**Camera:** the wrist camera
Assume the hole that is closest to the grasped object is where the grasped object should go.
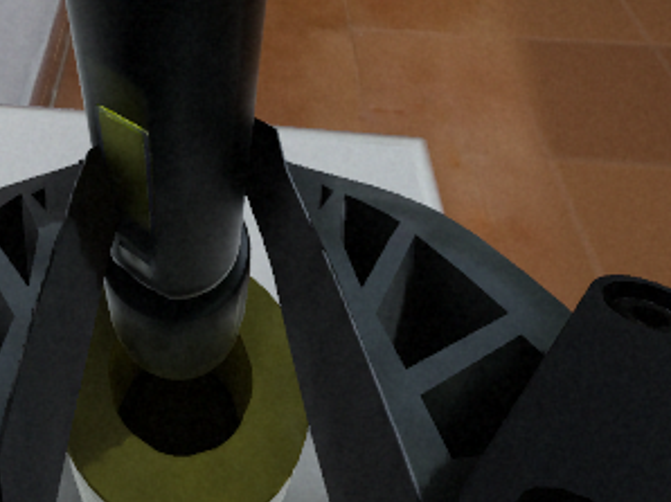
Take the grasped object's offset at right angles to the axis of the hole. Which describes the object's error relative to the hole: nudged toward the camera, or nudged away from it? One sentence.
It's nudged away from the camera.
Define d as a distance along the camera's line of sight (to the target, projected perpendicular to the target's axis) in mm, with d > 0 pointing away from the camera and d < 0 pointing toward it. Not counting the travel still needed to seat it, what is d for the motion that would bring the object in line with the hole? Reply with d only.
-11.2
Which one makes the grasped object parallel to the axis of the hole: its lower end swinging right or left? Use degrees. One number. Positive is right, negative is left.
-0.9
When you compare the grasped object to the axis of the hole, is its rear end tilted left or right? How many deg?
0.9° left
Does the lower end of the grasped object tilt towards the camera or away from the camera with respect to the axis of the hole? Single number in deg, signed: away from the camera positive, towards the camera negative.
2.8
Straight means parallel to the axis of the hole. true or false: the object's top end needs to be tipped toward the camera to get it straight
false
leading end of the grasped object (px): (176, 309)
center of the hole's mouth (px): (179, 370)
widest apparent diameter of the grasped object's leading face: 135 px
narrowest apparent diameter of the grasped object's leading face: 127 px
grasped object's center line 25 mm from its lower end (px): (174, 263)
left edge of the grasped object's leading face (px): (112, 306)
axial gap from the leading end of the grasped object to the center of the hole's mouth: 5.9 mm
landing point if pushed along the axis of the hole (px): (176, 320)
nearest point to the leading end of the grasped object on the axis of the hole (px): (179, 360)
